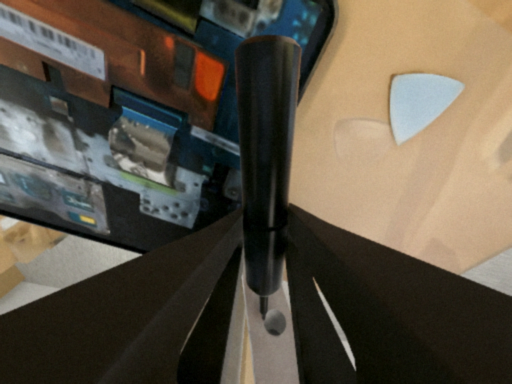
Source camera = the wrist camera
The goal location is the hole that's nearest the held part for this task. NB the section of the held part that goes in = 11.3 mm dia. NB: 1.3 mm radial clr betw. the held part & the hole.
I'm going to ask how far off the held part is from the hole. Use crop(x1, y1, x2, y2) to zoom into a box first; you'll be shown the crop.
crop(220, 270, 320, 370)
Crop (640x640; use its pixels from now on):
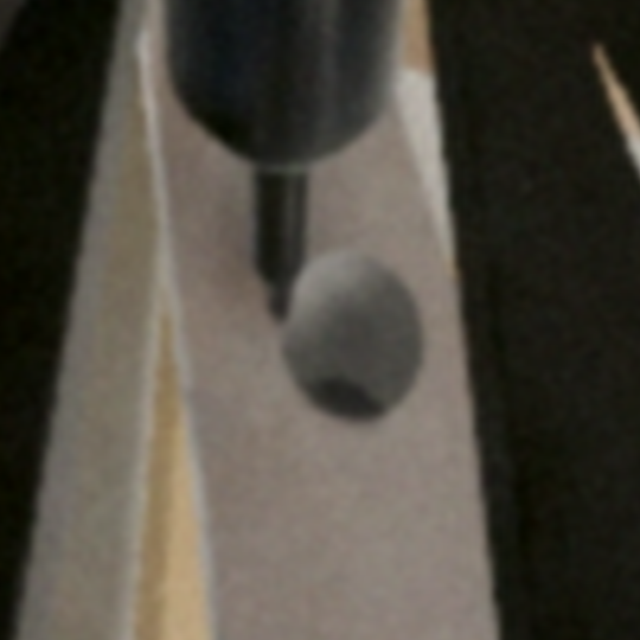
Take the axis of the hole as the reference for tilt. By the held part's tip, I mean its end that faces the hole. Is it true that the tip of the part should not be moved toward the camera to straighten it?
Yes
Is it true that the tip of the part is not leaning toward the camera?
No
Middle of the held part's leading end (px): [278, 319]
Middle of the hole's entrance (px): [350, 331]
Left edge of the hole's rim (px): [278, 318]
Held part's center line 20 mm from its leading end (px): [280, 186]
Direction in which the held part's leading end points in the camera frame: [0.01, 0.90, 0.44]
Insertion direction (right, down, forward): [0.01, 0.84, 0.54]
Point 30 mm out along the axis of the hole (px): [369, 169]
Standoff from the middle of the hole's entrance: 0.0020 m
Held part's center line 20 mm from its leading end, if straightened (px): [282, 216]
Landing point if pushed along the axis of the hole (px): [278, 329]
